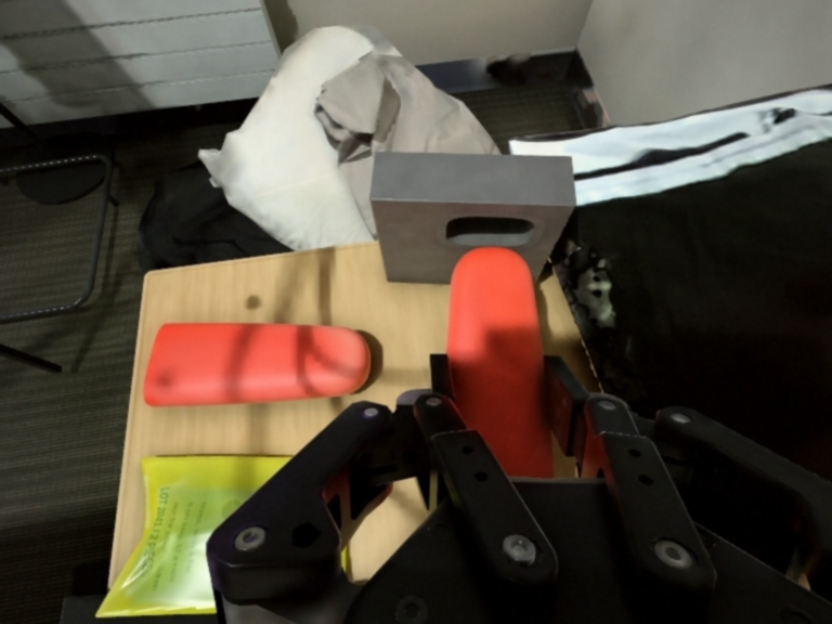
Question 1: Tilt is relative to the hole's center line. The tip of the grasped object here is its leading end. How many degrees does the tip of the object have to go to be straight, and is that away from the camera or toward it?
8°, away from the camera
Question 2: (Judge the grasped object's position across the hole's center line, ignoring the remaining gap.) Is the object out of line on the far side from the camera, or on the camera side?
On the far side from the camera, 2 mm.
